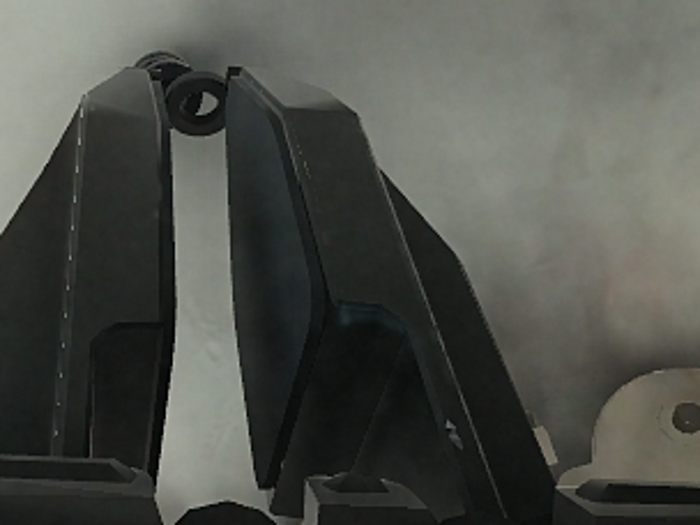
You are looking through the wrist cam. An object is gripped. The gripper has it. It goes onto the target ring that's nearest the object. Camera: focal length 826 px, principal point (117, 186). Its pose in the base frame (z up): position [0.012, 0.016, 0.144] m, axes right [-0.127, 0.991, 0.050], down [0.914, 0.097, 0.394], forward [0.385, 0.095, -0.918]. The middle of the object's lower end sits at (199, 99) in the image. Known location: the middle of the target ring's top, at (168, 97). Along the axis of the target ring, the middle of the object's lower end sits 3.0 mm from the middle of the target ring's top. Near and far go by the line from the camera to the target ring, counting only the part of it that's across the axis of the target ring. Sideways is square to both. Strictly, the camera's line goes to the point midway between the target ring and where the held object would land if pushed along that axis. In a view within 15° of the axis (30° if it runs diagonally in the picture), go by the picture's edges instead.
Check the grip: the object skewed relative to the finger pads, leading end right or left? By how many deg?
Can't tell exactly from this view: somewhere between 8° left and 26° right. A closer look or another angle would help.
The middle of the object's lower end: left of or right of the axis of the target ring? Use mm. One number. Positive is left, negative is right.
-3.6
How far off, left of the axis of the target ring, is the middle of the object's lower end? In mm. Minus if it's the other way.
-3.6
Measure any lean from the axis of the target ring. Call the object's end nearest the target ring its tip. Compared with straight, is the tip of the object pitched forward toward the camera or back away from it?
The tip is pitched forward toward the camera.
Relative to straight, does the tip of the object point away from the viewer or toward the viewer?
toward
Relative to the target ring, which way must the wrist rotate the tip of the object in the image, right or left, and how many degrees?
Left, 11 degrees
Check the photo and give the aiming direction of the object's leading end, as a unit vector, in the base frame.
[-0.30, 0.04, -0.95]
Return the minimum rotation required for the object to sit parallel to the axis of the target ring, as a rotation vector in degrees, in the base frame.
[-2, -18, 0]
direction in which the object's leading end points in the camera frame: [0.03, -0.65, 0.76]
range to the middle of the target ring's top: 11.4 cm
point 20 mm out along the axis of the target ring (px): (187, 148)
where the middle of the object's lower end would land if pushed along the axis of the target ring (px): (196, 93)
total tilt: 18°
